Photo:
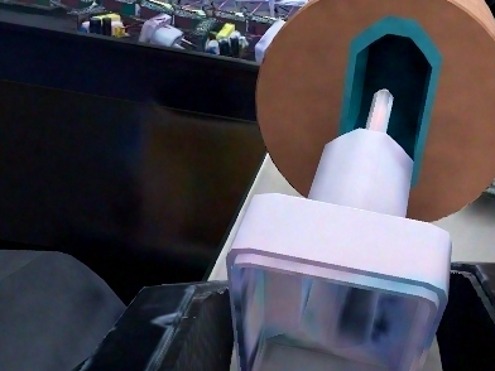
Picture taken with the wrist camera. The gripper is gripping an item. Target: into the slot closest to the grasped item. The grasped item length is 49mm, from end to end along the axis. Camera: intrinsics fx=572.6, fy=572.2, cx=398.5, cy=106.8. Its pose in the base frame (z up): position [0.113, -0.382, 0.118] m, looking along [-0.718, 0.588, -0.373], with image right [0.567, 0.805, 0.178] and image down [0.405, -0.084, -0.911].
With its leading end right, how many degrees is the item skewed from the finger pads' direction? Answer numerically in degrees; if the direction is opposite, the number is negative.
13
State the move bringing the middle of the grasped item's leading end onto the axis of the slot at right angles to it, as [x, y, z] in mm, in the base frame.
[0.4, 0.5, 0.4]
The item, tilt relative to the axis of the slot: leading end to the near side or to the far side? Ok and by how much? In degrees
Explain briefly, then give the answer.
Leading end at [379, 127]
30 mm back along its center line: [351, 248]
If it were straight, that would be at [358, 202]
The difference has a component of 52.0 px to the far side
At about 5.19 px/mm, that's 52.0 / 5.19 = 10.0 mm
Its tail end leans asin(10.0 / 30) = 19° that way, so its leading end points to the near side
So: 19° to the near side
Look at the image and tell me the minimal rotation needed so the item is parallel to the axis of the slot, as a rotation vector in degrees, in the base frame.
[-12, -15, 0]
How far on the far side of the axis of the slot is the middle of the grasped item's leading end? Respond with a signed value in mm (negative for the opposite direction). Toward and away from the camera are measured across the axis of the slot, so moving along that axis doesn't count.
0.4
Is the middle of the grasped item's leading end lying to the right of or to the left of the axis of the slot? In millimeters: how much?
0.7 mm left
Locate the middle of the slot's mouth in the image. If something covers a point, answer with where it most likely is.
[385, 116]
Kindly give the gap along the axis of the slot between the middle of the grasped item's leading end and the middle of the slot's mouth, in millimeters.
5.7
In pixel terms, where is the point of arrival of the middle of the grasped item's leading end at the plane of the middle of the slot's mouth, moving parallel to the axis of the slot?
[381, 117]
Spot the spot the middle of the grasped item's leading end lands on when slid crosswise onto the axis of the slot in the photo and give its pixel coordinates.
[382, 126]
